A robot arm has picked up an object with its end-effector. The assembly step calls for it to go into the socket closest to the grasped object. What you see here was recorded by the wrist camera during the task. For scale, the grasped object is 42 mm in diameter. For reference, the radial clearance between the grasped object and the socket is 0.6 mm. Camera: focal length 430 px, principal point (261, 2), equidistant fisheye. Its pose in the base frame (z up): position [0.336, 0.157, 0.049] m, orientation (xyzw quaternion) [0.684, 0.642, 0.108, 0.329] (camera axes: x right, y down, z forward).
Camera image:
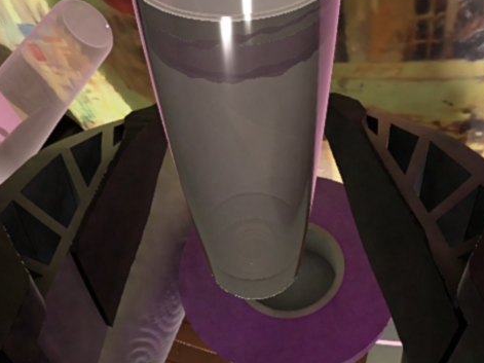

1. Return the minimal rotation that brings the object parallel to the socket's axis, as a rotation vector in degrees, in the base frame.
[0, 2, 8]
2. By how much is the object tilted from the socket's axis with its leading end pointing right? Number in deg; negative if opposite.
-8
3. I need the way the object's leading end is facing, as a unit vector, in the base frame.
[0.99, -0.13, 0.04]
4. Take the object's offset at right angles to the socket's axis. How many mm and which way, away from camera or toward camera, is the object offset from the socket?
8.7 mm away from the camera.
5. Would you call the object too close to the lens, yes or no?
No
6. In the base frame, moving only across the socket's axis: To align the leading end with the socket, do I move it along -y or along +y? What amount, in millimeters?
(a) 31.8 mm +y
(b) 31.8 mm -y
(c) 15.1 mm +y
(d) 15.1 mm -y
c
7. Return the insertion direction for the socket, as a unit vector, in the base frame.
[1.00, 0.00, 0.00]
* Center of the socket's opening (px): (288, 267)
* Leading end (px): (254, 256)
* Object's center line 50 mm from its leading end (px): (250, 207)
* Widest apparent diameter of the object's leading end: 94 px
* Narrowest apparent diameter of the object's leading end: 82 px
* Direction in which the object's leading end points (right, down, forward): [0.01, 0.82, 0.58]
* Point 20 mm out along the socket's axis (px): (283, 251)
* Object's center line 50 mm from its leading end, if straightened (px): (231, 207)
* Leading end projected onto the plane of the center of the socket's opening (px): (256, 260)
